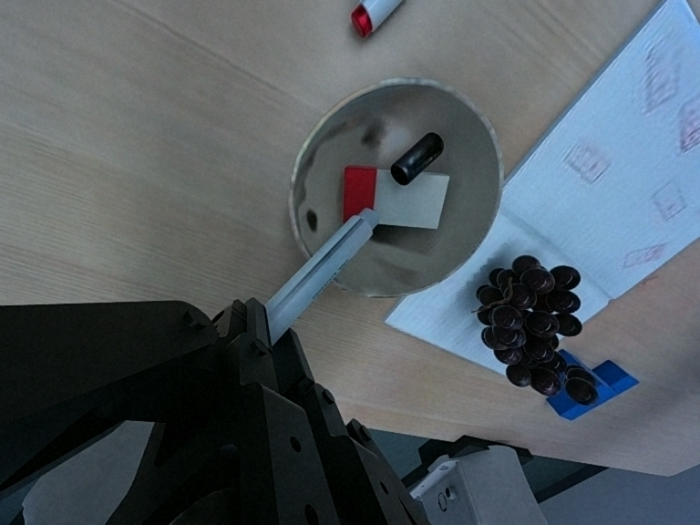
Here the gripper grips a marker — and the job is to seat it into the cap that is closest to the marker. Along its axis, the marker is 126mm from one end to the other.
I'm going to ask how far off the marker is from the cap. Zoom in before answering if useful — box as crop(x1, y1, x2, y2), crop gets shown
crop(310, 140, 440, 270)
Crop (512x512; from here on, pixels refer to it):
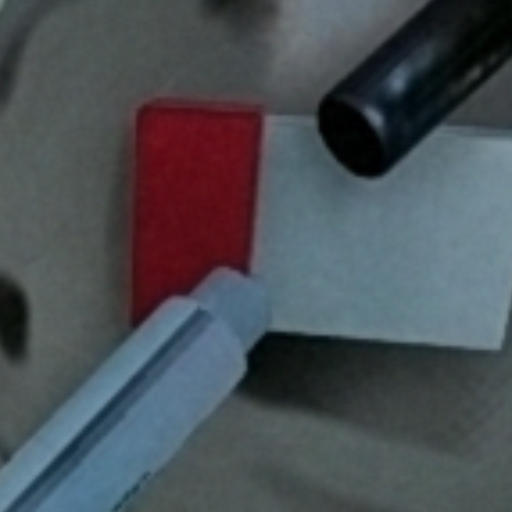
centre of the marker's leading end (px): (262, 277)
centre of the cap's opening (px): (349, 140)
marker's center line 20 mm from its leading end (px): (175, 370)
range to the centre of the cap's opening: 14.4 cm
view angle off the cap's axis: 60°
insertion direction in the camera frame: [0.72, -0.68, 0.13]
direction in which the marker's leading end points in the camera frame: [0.63, -0.71, 0.32]
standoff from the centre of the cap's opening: 25.0 mm
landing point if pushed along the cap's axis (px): (381, 166)
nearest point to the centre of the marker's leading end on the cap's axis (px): (231, 249)
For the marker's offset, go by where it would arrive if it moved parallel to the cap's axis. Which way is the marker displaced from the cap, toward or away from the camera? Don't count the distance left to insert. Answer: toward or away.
toward
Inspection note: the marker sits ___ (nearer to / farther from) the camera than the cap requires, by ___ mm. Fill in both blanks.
Nearer to, 2.1 mm
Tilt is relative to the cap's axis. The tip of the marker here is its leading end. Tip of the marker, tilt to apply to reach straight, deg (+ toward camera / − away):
12°
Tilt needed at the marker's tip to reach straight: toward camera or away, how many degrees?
Toward, 12°
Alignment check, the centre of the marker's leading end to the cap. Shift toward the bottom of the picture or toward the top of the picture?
up
